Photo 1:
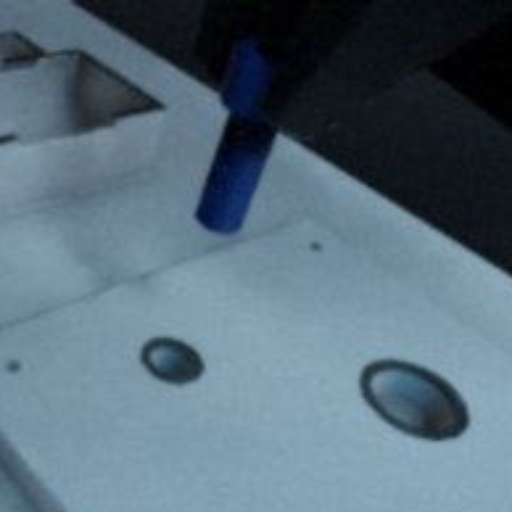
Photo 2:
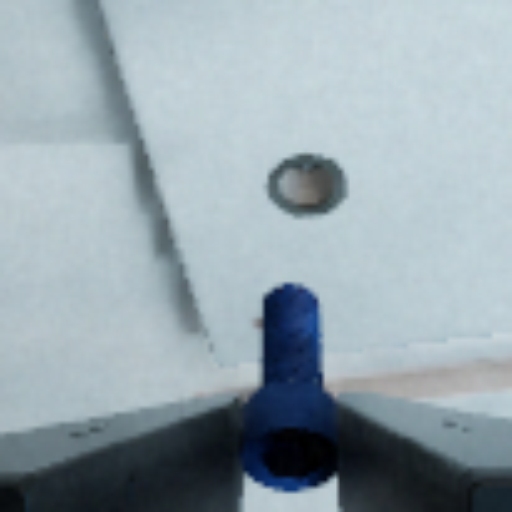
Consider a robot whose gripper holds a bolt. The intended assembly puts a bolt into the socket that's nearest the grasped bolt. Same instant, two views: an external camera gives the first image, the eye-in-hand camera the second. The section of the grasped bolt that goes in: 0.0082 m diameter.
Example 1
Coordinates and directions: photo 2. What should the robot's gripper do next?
Shift the bolt 2 mm to the right and 2 mm further from the camera. Then guide it straight in.
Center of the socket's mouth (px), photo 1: (172, 360)
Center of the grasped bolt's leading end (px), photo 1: (217, 221)
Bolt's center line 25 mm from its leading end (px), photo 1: (269, 77)
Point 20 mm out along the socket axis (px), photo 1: (200, 278)
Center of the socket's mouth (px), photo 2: (307, 186)
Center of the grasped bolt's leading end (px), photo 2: (291, 304)
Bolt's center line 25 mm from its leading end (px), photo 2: (290, 440)
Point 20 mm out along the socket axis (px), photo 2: (307, 268)
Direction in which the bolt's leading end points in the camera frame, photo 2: [0.07, -0.71, 0.70]
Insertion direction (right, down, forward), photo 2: [0.07, -0.72, 0.69]
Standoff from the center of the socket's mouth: 30 mm
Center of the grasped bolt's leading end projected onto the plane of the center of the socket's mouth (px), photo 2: (292, 176)
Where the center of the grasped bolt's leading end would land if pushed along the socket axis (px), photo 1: (173, 349)

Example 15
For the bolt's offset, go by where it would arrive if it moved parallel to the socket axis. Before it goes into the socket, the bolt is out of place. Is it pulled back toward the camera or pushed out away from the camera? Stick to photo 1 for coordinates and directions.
Pushed out

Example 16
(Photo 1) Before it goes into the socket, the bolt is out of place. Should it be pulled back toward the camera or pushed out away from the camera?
Pulled back
